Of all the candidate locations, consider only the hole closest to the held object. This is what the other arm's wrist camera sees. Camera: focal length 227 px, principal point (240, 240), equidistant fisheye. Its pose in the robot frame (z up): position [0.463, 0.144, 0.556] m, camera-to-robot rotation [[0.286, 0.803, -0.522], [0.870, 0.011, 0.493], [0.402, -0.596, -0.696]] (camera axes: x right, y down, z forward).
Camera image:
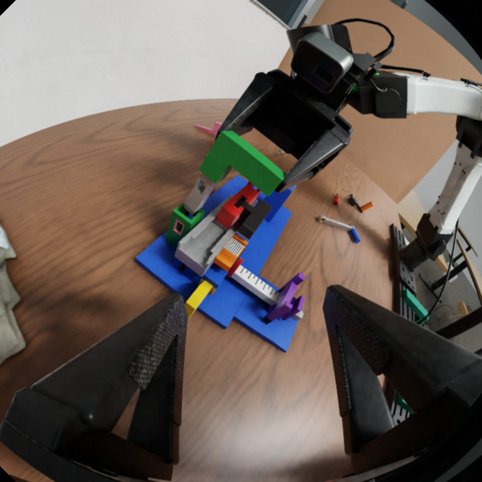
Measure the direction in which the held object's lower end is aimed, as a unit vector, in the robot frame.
[0.00, -0.15, -0.99]
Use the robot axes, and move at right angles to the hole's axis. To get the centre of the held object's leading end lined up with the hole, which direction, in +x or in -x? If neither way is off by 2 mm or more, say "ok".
-x
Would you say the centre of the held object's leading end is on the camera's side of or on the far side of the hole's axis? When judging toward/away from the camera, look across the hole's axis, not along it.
camera's side
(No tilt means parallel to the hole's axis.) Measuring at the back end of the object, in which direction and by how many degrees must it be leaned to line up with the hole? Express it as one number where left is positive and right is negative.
+8°
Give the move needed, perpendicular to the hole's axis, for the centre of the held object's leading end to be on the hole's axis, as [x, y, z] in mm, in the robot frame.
[-3.0, 0.8, 0.0]
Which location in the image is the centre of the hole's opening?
(189, 211)
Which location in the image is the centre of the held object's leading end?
(190, 209)
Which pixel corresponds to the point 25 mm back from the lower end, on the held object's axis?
(201, 191)
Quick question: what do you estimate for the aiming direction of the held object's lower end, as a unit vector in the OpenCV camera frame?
[-0.53, 0.58, 0.61]
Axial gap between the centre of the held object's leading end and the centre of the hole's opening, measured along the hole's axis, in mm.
5.6 mm
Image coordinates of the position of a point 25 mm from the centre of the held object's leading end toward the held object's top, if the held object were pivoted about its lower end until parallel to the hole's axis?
(197, 190)
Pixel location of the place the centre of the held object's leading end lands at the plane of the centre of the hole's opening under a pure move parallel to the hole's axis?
(189, 213)
